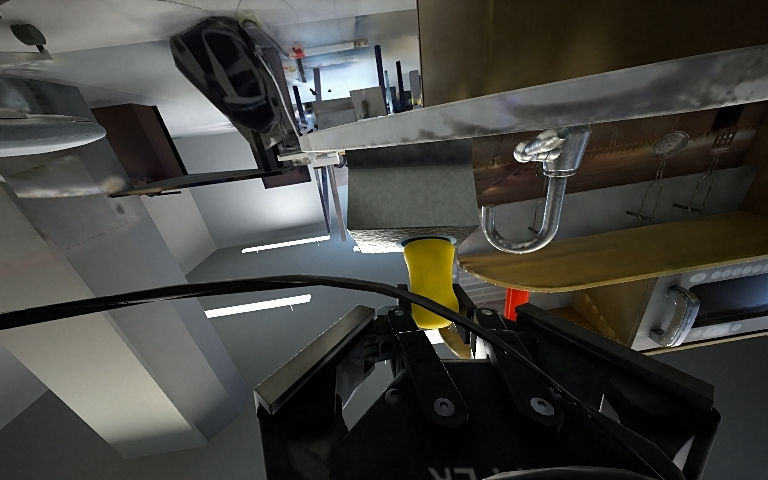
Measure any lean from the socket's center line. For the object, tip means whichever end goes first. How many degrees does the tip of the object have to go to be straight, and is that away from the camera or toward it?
5°, toward the camera

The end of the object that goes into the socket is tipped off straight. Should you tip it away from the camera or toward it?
toward

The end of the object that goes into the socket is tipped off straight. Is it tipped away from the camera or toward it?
away

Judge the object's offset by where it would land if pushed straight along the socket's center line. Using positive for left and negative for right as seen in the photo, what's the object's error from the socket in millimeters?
-2 mm

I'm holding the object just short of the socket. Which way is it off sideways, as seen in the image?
Right.
